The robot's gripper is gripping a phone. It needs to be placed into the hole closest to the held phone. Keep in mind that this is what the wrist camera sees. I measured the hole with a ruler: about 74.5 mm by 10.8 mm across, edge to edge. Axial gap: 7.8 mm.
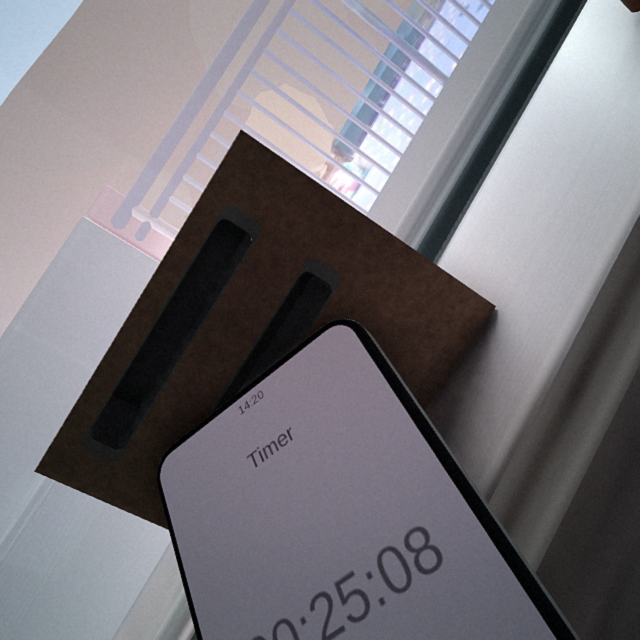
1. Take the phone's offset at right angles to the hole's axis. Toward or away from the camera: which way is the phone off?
Toward the camera
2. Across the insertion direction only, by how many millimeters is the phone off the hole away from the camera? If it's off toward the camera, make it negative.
-0.8 mm
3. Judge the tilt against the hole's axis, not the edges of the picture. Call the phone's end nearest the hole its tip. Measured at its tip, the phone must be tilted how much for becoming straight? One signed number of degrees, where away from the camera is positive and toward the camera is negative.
+33.4°
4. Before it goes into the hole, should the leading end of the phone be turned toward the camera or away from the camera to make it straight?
away
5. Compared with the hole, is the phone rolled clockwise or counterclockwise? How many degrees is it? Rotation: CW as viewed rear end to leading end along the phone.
Clockwise, 14.4°
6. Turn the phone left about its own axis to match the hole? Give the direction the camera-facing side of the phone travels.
Yes
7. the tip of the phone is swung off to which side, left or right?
left
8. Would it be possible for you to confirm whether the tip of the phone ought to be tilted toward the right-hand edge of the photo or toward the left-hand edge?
It ought to be tilted toward the right-hand edge.
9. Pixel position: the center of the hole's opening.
(252, 383)
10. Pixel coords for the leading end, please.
(253, 390)
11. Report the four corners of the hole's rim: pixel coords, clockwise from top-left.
(304, 268), (335, 287), (203, 490), (172, 476)
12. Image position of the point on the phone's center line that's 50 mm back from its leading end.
(327, 557)
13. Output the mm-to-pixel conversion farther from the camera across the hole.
3.2
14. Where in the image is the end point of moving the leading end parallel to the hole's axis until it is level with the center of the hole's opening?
(251, 380)
